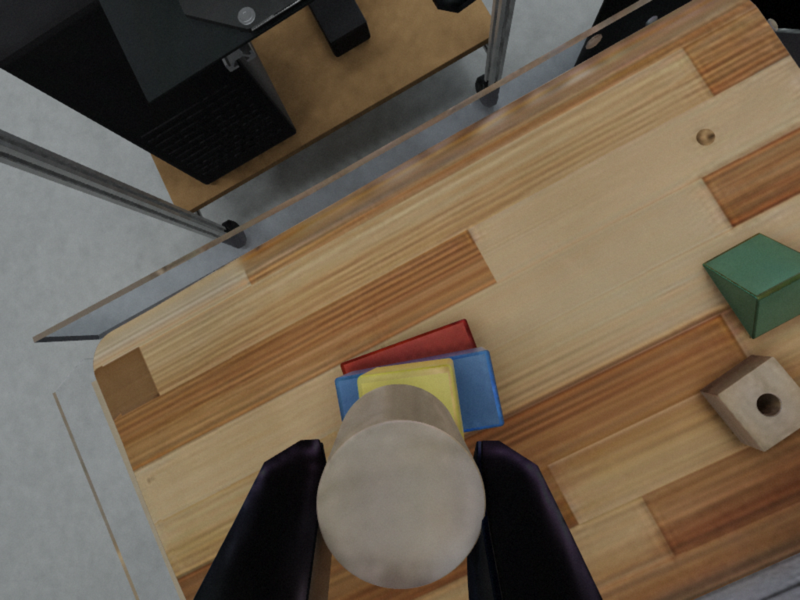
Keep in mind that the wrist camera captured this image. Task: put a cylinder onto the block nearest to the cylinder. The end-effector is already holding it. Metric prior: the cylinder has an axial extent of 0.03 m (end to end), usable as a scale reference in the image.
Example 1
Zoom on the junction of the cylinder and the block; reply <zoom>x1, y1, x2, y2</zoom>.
<zoom>300, 310, 550, 560</zoom>
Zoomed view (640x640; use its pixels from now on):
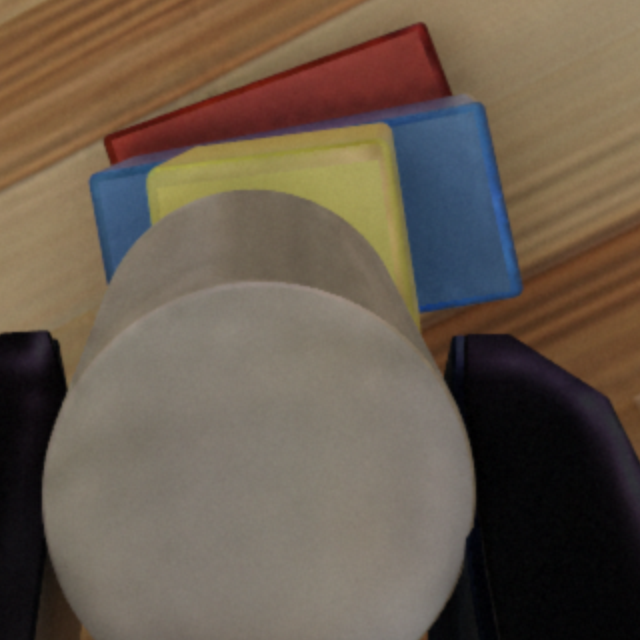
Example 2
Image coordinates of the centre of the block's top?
(280, 276)
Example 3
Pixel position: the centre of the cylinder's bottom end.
(251, 341)
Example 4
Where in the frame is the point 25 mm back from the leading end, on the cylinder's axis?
(258, 465)
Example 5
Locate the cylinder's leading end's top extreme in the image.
(251, 187)
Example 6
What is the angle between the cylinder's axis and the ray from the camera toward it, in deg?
19°
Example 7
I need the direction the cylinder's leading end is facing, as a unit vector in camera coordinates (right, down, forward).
[-0.02, -0.01, 1.00]
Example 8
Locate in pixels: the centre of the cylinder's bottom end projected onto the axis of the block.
(245, 344)
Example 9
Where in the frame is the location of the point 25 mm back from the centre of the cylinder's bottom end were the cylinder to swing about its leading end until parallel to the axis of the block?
(202, 438)
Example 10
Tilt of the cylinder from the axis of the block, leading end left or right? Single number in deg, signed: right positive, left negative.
-9
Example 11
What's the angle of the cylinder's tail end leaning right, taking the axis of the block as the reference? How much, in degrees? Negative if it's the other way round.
9
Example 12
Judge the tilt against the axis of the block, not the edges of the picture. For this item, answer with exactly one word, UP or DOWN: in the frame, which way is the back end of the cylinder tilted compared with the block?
DOWN
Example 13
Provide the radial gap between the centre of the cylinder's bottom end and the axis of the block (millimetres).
0.7 mm
